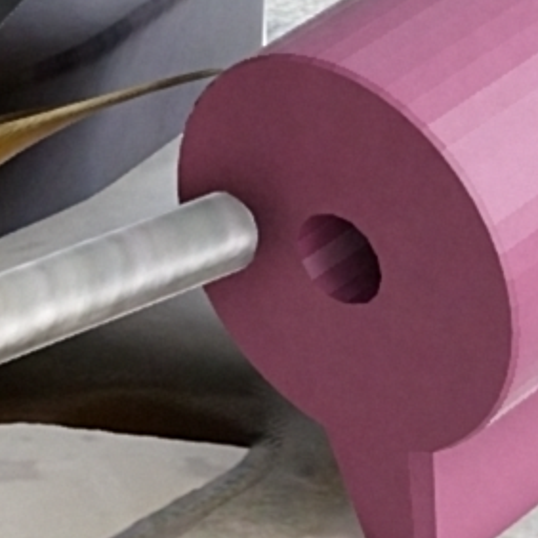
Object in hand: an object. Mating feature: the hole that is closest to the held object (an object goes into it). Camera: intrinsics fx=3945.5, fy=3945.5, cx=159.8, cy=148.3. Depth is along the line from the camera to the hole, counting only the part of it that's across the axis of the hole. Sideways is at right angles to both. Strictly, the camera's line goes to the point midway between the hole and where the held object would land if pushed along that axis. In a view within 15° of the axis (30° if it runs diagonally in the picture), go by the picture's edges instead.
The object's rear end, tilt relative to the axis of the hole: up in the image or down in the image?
Up

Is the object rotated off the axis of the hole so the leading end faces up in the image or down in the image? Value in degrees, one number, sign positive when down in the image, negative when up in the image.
10

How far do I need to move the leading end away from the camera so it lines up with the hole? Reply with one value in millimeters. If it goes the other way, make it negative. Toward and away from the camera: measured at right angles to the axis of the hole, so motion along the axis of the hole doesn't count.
-5.3

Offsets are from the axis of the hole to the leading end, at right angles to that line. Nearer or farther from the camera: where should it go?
nearer

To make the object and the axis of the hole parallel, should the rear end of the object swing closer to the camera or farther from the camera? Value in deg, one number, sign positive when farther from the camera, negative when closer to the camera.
-2

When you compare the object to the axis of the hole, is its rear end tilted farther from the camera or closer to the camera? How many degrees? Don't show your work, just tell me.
Farther, 2°

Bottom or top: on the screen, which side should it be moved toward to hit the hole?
bottom

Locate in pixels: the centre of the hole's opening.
(339, 259)

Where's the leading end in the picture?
(239, 226)

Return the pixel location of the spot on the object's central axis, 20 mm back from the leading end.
(70, 288)

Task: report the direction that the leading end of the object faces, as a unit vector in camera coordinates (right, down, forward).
[0.77, -0.27, 0.57]

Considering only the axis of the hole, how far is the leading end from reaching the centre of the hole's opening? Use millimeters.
3.5 mm

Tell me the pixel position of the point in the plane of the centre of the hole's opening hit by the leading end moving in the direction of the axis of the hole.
(263, 210)
